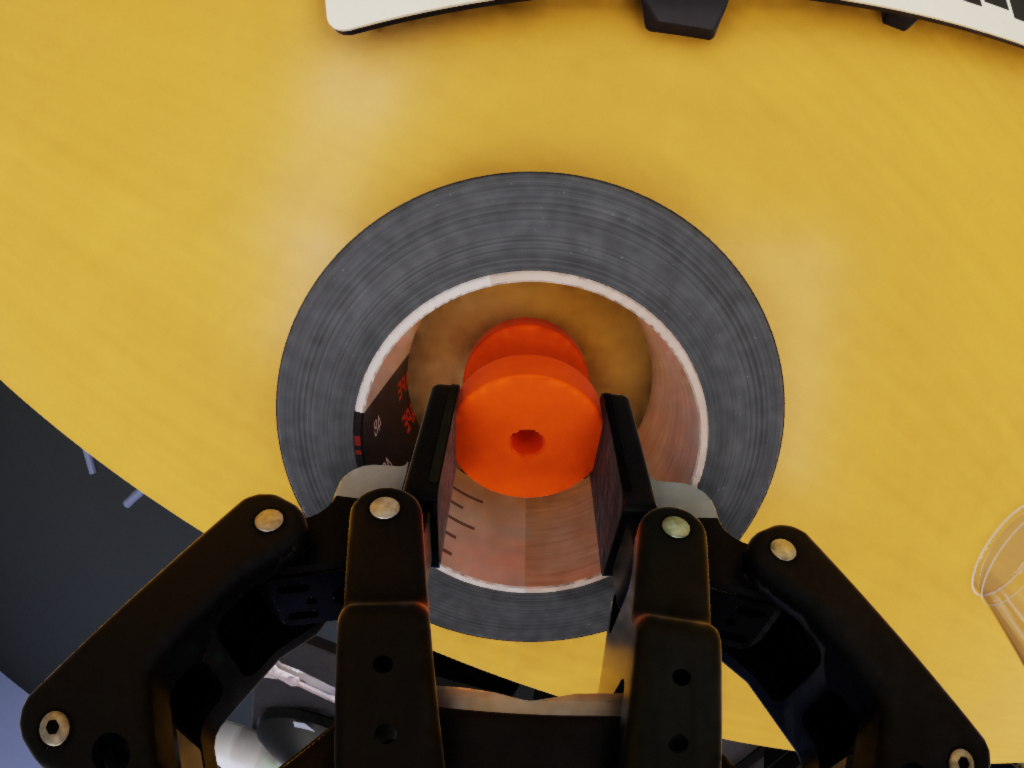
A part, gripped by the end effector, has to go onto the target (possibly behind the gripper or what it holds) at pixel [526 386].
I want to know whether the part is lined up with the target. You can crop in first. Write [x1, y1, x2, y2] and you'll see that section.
[390, 260, 650, 520]
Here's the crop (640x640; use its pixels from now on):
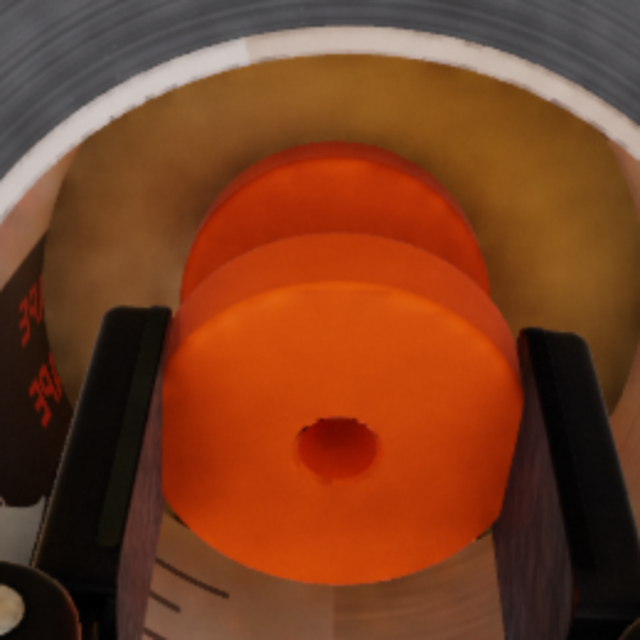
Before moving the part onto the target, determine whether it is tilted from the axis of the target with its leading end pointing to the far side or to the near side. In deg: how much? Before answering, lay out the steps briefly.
If it were straight, the part would be seen about 23° from end-on
It's seen about 36° from end-on
Its back end leans 36 - 23 = 13° to the far side, so its leading end points to the near side
Answer: Near side, 13°
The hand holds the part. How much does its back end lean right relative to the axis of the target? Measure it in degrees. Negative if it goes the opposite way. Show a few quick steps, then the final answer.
Leading end at (338, 387)
10 mm back along its center line: (337, 452)
If it were straight, that would be at (338, 430)
The difference has a component of 0.8 px left
At about 10.89 px/mm, that's 0.8 / 10.89 = 0.1 mm
Its back end leans asin(0.1 / 10) = 1° that way, so its leading end points right
Answer: -1
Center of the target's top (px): (335, 311)
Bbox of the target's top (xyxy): [180, 157, 490, 451]
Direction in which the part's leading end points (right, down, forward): [0.03, -0.54, 0.84]
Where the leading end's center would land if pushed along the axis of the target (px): (338, 311)
